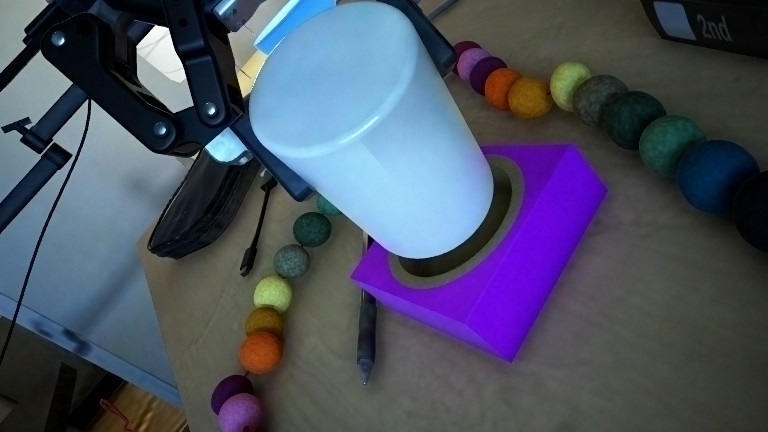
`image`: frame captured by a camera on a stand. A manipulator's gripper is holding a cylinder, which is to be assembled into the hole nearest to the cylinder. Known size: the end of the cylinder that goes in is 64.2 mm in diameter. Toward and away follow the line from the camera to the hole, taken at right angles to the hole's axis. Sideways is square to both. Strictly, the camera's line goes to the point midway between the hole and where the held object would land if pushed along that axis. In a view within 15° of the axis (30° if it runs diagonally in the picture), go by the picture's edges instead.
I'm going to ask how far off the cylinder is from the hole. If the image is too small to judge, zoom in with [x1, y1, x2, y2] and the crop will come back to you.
[290, 0, 640, 350]
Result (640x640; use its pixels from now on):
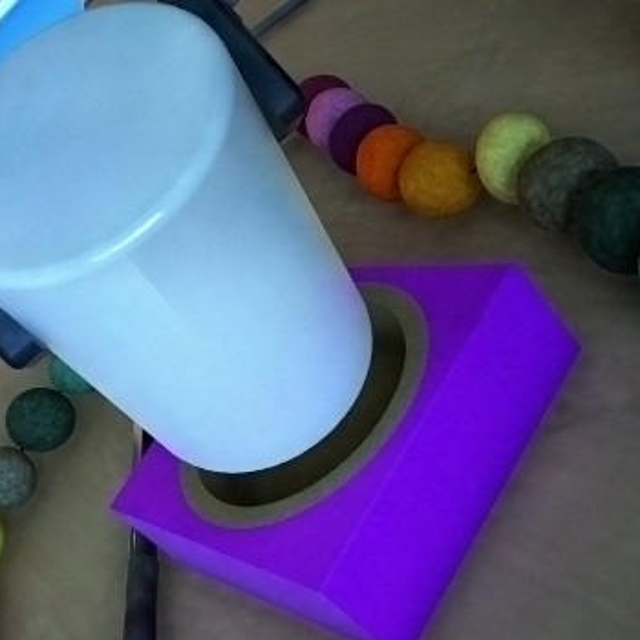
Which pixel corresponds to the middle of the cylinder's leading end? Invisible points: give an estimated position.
[254, 362]
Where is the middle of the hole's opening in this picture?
[294, 398]
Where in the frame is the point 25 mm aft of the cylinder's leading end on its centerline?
[215, 313]
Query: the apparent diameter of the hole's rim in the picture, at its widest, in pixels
257
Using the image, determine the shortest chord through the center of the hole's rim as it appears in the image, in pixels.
143
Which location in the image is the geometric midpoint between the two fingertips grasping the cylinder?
[181, 266]
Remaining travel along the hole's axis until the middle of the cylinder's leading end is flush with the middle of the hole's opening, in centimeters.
1.62 cm
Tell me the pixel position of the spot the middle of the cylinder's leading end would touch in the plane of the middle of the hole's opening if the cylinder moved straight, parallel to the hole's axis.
[291, 399]
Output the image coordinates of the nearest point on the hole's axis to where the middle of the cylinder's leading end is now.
[257, 361]
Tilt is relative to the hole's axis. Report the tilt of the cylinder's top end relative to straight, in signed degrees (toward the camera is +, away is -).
+23°
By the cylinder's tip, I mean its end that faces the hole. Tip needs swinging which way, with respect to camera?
Toward the camera.
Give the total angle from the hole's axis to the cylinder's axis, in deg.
23
